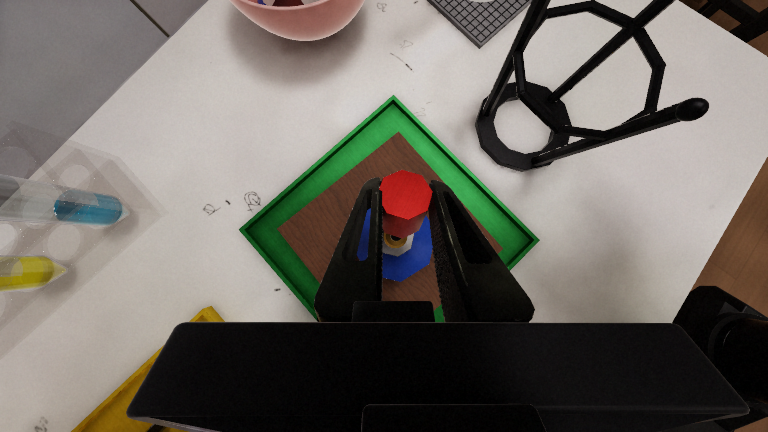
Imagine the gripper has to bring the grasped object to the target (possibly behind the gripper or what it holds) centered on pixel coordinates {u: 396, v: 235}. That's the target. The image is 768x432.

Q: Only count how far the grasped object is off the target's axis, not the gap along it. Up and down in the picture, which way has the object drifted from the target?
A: Up
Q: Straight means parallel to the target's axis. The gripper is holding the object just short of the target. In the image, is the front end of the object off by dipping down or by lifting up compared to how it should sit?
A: down
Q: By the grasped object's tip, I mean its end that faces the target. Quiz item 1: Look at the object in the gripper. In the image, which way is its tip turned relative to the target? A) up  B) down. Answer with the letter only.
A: B
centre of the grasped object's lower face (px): (400, 216)
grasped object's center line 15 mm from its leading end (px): (402, 204)
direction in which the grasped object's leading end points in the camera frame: [-0.02, 0.39, 0.92]
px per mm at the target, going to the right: 1.6
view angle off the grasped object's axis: 23.3°
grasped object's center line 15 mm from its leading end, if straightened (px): (402, 212)
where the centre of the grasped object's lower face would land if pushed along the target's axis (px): (398, 220)
